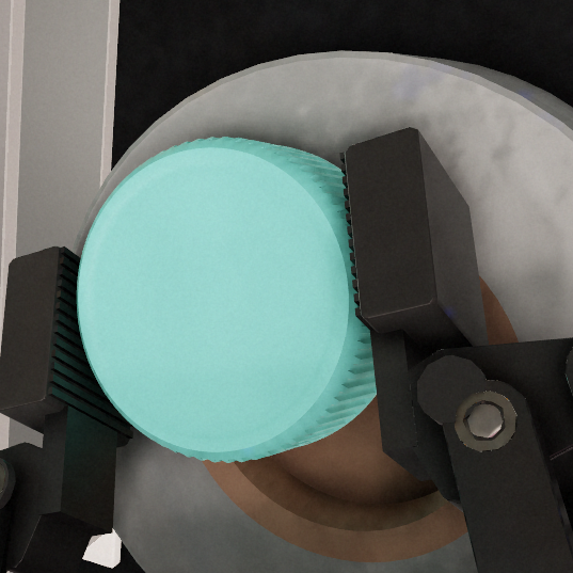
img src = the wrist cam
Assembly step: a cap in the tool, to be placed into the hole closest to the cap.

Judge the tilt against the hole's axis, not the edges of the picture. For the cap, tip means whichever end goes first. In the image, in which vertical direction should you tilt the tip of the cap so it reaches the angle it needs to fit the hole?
Up
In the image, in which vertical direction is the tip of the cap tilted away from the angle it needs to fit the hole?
Down
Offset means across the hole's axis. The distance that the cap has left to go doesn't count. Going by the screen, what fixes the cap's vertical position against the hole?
Bring it lower
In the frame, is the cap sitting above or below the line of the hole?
Above
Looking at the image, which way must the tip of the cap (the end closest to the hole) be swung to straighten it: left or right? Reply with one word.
left
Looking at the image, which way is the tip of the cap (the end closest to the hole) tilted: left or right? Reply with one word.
right
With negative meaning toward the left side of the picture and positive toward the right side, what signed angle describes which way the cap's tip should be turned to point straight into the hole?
-3.5°
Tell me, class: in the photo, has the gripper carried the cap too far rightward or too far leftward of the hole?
It has carried it too far leftward.
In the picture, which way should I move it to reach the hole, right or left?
right
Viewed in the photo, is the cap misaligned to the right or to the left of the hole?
Left
